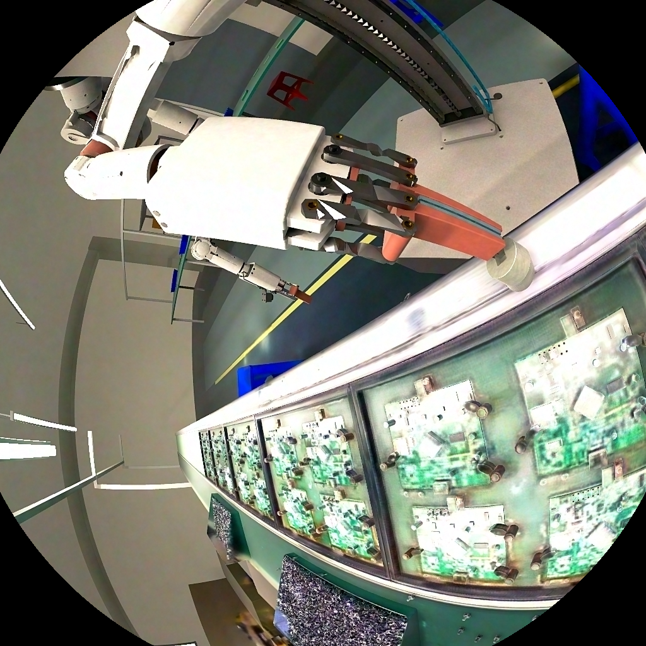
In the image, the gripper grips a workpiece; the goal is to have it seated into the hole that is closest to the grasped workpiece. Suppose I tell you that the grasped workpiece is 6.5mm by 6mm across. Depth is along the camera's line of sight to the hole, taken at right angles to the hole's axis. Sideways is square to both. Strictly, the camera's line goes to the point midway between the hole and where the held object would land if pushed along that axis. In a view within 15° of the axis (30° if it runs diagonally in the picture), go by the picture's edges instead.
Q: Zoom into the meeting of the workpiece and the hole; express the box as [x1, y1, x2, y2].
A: [440, 180, 540, 280]
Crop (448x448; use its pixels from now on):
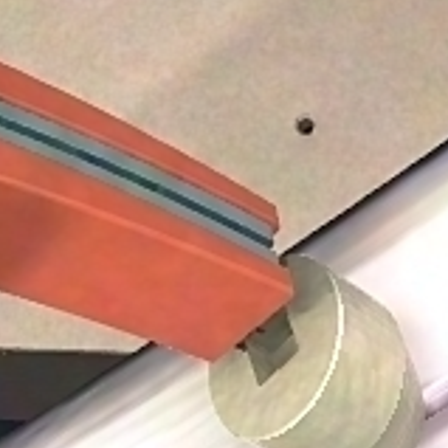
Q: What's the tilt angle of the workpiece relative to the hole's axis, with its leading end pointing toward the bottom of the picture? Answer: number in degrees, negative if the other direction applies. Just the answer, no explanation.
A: -1
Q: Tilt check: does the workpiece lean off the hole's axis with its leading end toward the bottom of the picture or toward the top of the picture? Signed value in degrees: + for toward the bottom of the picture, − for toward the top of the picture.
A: -1
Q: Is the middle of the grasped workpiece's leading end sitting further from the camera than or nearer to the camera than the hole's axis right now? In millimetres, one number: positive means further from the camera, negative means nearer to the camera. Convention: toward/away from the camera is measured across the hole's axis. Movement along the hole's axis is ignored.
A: 5.2
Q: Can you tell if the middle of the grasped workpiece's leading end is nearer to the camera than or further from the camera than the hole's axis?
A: further
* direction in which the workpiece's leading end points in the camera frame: [0.97, 0.25, 0.06]
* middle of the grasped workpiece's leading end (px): (250, 327)
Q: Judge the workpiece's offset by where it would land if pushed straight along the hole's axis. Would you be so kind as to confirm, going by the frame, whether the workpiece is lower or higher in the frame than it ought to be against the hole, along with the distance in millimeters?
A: Higher, 0.8 mm
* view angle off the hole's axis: 52 deg
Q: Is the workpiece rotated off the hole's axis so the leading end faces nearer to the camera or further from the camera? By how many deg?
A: nearer, 1 deg
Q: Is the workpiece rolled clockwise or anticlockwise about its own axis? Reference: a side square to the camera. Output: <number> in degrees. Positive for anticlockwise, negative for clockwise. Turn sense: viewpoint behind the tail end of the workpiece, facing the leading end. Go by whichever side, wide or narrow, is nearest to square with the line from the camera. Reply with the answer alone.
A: -32
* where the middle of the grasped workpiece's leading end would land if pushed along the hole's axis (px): (255, 329)
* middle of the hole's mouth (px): (270, 344)
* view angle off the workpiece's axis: 54 deg
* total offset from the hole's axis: 5.2 mm
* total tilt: 2 deg
